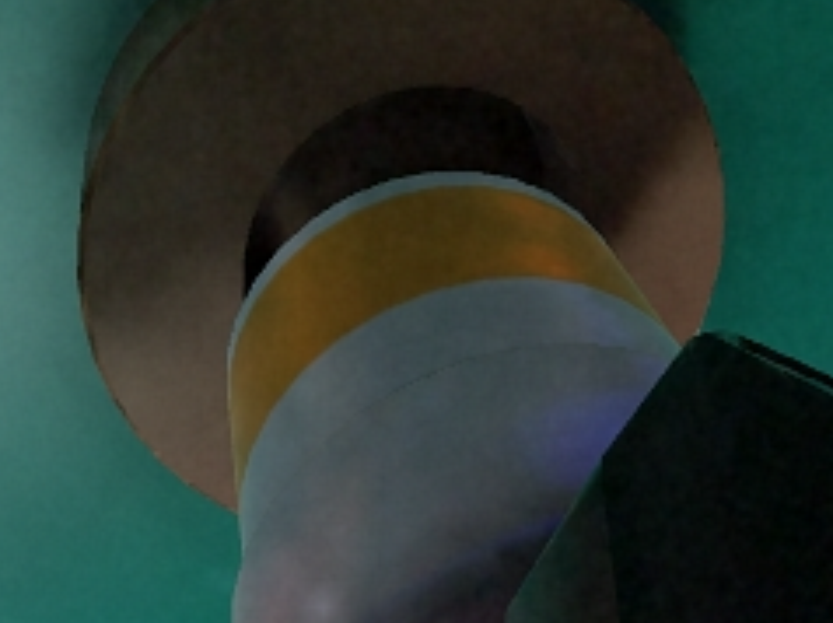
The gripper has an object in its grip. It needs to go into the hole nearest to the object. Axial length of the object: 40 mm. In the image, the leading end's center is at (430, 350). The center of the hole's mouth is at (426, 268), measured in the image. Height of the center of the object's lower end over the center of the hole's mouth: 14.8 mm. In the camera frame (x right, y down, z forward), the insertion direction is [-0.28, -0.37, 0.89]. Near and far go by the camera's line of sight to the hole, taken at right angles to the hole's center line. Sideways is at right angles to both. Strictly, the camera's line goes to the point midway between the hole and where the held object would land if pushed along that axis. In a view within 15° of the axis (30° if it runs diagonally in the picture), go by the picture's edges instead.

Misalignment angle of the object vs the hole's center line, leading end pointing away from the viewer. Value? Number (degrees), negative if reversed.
-5

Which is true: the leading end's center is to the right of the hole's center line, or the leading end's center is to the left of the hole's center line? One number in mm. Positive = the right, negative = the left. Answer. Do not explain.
-3

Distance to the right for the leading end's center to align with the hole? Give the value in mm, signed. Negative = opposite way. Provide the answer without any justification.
3
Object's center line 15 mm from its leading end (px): (475, 474)
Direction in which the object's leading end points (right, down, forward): [-0.24, -0.48, 0.84]
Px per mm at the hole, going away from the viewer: 10.2
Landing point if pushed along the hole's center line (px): (390, 275)
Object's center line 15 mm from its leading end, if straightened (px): (484, 451)
